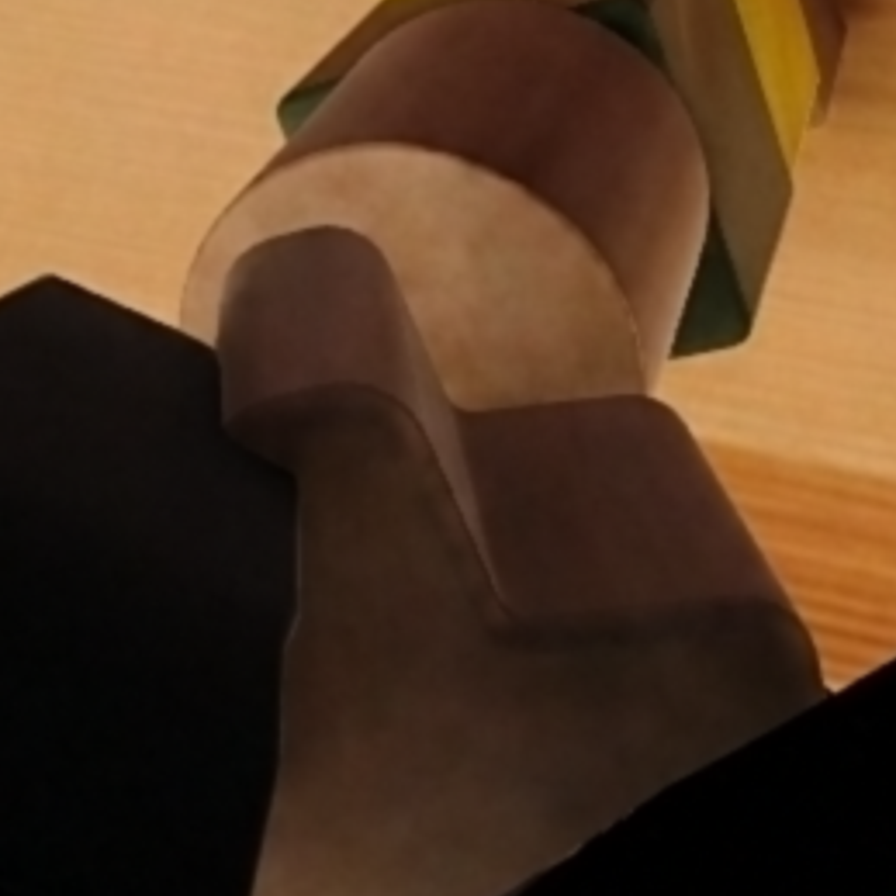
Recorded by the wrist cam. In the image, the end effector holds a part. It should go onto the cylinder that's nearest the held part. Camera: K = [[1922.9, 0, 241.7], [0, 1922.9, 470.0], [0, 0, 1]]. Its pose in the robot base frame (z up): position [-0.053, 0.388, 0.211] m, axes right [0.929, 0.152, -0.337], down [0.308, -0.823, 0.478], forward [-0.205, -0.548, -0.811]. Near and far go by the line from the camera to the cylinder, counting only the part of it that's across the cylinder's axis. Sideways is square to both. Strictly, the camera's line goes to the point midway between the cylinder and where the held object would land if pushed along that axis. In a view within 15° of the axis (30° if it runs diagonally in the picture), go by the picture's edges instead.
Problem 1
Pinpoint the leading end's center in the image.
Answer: (374, 536)
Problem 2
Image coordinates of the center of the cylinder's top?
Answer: (401, 377)
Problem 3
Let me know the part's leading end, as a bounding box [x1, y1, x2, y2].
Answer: [24, 185, 741, 844]
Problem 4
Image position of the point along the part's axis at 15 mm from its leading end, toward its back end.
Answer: (392, 676)
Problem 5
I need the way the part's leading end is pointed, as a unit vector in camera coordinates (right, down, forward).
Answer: [0.02, -0.36, 0.93]
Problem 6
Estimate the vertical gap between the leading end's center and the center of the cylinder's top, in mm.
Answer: 19
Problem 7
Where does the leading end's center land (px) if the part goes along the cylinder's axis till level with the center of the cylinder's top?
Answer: (469, 365)
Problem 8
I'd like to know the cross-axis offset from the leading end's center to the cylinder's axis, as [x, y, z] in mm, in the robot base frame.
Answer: [-3.8, -2.1, 0.0]
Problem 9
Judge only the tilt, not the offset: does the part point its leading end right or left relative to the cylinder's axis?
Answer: Left
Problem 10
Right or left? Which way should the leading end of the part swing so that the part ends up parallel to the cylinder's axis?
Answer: Right
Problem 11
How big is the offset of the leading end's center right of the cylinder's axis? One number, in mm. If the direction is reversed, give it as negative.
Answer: 3
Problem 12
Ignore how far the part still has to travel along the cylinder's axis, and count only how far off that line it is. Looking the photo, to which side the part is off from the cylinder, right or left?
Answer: Right
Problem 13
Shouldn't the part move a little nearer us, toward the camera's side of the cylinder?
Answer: No
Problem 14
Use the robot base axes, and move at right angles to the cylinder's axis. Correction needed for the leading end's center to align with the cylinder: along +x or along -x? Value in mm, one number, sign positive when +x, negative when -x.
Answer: -4
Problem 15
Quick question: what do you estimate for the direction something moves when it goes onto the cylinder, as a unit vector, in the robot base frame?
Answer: [0.00, 0.00, -1.00]
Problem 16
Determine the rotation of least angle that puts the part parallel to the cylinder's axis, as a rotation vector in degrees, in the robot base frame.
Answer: [13, -17, 0]
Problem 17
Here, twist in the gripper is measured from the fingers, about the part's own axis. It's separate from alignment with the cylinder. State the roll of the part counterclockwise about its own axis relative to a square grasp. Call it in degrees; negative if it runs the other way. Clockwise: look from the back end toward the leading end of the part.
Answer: 1
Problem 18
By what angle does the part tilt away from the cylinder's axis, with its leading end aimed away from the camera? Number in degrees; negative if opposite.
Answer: 17
